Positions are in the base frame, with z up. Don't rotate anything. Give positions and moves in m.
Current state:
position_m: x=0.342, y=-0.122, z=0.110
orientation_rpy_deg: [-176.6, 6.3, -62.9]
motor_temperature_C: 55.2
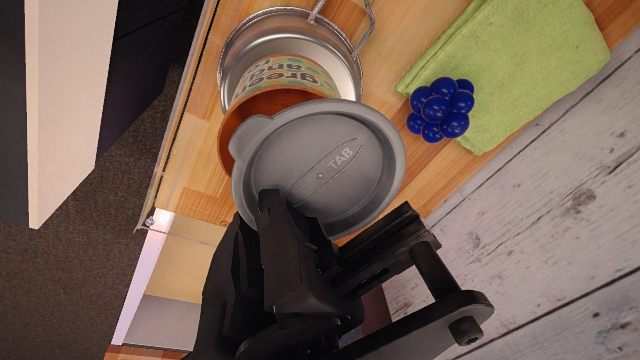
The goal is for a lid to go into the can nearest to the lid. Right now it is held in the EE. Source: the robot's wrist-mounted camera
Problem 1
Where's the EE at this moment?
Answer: x=0.342, y=-0.122, z=0.110
